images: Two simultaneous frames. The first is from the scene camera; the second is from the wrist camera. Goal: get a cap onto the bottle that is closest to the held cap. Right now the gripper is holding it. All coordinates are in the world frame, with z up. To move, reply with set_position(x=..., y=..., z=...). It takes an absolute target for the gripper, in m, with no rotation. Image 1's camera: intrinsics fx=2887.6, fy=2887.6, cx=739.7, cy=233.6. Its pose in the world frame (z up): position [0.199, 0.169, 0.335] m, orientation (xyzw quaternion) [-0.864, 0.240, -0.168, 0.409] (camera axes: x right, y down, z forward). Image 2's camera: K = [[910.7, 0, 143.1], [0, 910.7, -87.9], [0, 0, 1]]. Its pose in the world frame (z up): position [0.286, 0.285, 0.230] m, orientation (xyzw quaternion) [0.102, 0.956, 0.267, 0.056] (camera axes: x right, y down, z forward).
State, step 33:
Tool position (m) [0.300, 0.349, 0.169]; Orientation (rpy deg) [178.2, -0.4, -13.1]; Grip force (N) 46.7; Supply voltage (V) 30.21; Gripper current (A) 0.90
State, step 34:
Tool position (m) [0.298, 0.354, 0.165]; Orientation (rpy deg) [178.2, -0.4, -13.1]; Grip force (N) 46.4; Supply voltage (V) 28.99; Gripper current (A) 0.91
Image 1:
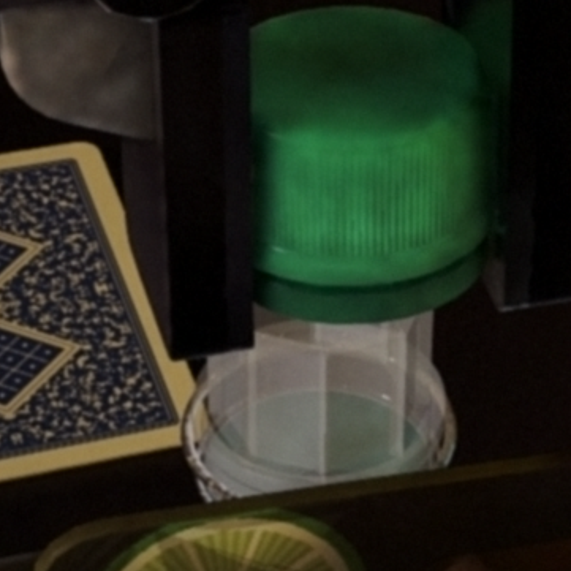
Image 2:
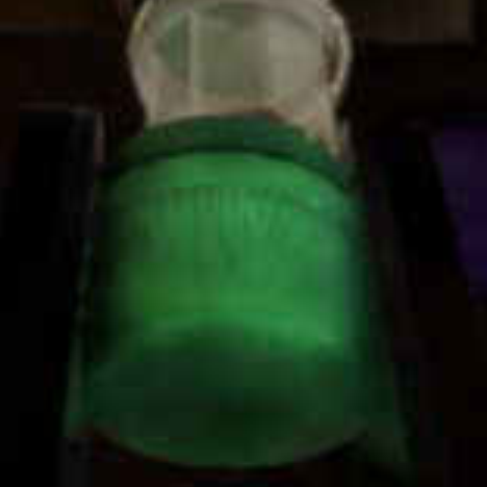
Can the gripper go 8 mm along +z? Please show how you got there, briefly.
Now at [0.298, 0.354, 0.165]
Move by [0.000, 0.000, 0.008]
x: 0.298 + 0.000 = 0.298
y: 0.354 + 0.000 = 0.354
z: 0.165 + 0.008 = 0.173
So: set_position(x=0.298, y=0.354, z=0.173)
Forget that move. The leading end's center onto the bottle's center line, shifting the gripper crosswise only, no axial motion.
set_position(x=0.296, y=0.356, z=0.165)
